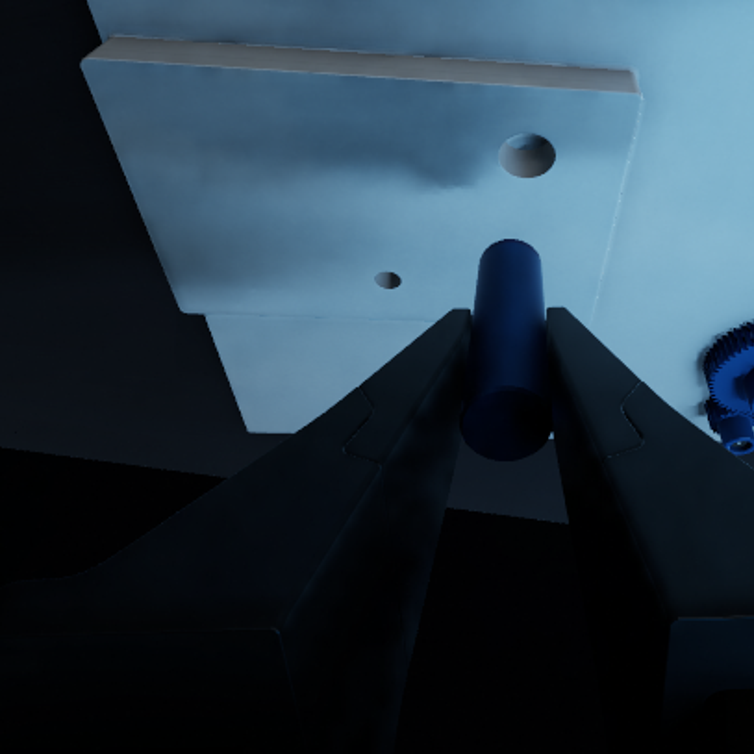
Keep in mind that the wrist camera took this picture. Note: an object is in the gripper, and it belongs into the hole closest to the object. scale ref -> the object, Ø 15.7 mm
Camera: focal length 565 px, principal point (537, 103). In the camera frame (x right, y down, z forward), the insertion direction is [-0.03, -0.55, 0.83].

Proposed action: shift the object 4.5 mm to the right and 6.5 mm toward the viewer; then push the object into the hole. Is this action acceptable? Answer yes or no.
No. Tilt the object's rear end 18 deg away from the viewer, pivoting on its leading end. Then make that move, and slide it straight in.
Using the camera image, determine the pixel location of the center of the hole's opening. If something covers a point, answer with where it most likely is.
(526, 156)
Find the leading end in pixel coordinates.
(510, 265)
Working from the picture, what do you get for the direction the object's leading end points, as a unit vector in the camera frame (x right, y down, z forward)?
[-0.03, -0.27, 0.96]
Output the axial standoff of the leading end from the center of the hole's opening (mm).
35.2 mm
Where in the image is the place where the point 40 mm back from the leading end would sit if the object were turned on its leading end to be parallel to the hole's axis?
(507, 431)
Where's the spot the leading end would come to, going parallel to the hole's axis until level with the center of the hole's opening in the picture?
(512, 173)
